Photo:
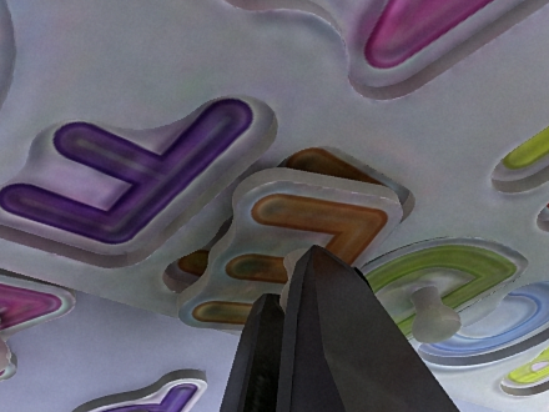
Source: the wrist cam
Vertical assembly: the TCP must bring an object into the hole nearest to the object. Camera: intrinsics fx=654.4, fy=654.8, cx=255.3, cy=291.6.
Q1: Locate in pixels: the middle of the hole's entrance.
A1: [285, 244]

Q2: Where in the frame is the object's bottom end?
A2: [279, 257]

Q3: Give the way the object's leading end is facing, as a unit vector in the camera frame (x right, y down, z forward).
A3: [-0.17, -0.83, 0.53]

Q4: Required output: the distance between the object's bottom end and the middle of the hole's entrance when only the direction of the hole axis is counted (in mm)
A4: 2 mm

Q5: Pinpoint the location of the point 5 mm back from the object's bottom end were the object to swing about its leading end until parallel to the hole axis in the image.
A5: [284, 279]

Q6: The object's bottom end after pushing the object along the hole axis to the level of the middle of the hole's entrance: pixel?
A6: [277, 247]

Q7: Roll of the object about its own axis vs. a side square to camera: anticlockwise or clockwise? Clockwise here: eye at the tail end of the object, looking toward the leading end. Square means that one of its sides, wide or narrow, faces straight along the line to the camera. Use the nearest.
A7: Clockwise

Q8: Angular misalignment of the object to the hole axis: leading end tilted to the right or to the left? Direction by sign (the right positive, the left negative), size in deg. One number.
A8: 0

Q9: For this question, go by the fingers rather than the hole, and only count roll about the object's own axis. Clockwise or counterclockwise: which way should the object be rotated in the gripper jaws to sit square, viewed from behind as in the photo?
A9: Clockwise

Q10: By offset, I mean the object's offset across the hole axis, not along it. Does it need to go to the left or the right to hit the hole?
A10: right

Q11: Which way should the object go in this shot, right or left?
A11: It should go right.

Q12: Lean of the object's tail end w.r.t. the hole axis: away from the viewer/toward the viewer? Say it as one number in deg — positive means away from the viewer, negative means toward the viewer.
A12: 0

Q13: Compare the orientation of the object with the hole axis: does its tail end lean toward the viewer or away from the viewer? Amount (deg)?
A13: 0°

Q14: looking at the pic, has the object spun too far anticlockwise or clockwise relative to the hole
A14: anticlockwise

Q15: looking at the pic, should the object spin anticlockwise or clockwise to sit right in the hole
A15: clockwise
